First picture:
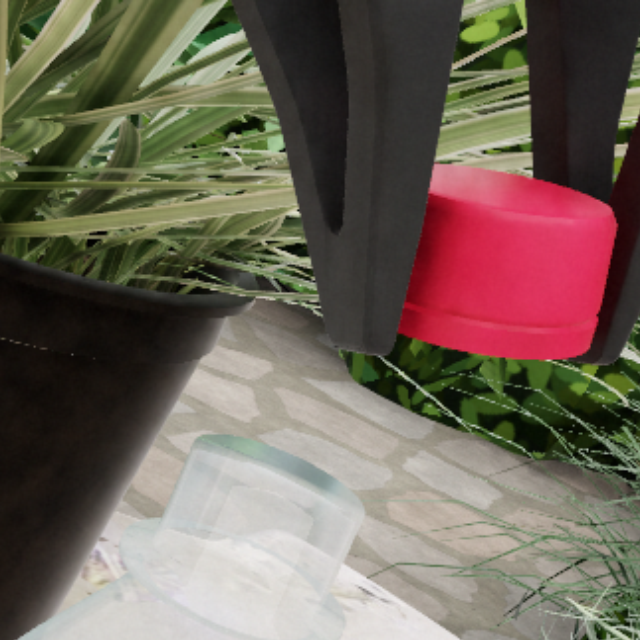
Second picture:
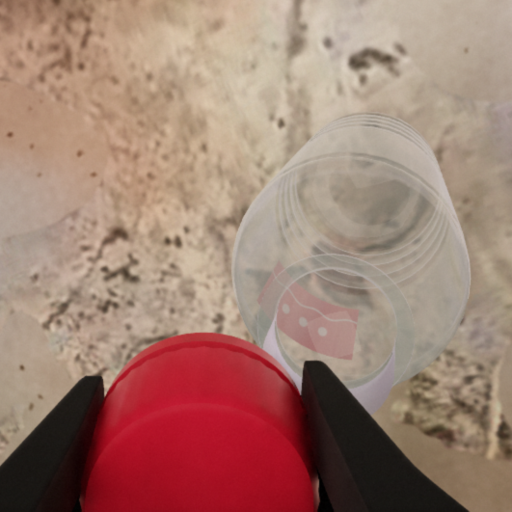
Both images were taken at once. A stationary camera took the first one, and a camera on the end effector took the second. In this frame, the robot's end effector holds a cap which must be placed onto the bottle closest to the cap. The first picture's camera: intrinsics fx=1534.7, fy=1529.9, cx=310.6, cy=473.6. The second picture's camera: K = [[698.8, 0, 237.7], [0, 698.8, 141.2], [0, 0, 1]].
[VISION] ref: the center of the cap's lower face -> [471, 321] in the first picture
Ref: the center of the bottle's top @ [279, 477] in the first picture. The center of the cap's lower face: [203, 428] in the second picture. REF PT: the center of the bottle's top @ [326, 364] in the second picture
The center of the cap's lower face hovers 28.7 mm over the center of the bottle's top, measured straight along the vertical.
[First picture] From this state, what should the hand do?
Swing the cap's back end 13° right and 5° away from the camera, pivoting on its leading end. Shift the cap 14.6 mm left and 6.8 mm toward the camera. Then slide it straight on.
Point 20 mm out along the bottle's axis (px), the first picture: [339, 343]
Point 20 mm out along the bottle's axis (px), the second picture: [314, 419]
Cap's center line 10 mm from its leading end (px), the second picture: [201, 470]
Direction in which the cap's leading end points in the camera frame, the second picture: [-0.02, -0.17, 0.98]
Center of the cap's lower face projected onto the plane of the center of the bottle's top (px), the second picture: [243, 350]
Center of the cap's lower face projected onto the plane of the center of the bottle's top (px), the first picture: [384, 508]
